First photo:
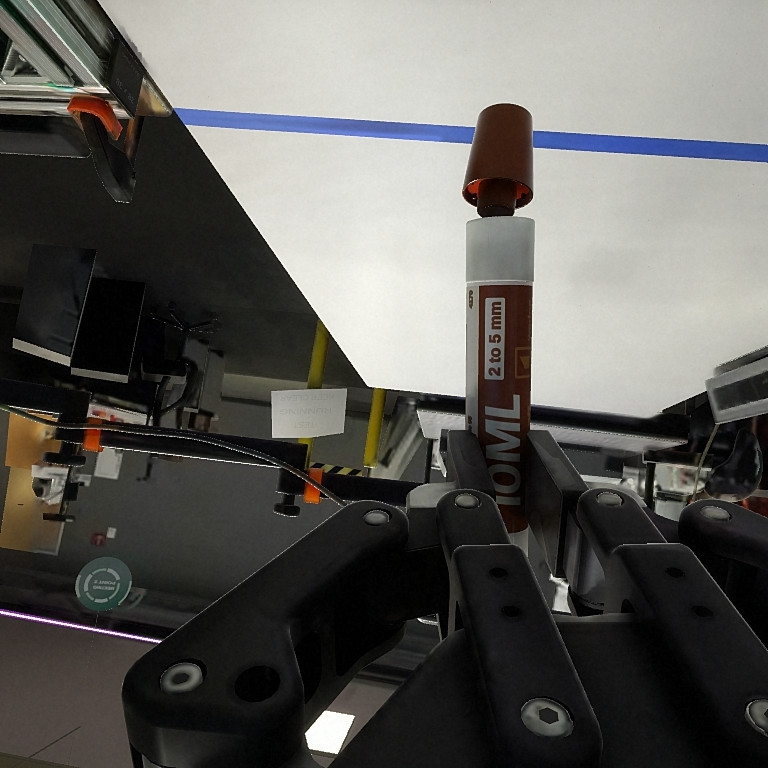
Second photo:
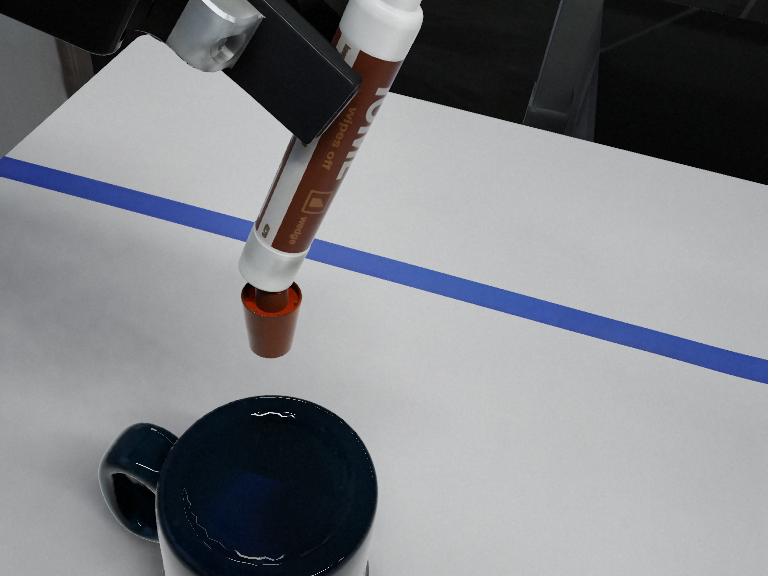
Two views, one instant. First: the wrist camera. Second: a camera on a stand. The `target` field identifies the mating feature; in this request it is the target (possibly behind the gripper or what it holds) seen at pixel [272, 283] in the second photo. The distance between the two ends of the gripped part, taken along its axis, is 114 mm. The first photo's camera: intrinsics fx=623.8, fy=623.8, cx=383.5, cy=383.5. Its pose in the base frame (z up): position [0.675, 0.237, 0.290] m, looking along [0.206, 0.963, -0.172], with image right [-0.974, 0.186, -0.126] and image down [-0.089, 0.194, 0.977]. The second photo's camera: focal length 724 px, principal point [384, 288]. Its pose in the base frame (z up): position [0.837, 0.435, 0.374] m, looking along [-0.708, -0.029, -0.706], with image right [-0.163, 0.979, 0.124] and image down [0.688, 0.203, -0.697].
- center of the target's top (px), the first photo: [495, 214]
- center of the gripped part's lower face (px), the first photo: [500, 221]
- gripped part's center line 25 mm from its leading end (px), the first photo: [498, 317]
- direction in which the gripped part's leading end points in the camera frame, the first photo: [0.00, -0.99, -0.10]
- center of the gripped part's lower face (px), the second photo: [266, 270]
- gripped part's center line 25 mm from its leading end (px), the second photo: [293, 211]
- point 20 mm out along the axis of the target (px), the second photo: [273, 234]
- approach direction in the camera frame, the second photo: [-0.12, 0.70, 0.71]
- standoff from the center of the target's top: 3 mm
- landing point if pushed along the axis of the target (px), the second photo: [266, 278]
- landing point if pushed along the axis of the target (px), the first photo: [501, 210]
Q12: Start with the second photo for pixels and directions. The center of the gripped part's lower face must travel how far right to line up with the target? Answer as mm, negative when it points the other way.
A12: 2
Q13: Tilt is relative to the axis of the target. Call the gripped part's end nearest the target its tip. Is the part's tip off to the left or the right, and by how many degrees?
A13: The left, 17°
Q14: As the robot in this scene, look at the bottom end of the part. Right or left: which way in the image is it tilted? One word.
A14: left
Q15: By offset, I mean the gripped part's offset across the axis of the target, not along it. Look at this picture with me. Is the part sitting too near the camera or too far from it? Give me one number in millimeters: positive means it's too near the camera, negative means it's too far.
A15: -2 mm
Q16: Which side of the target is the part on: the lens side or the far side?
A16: the far side
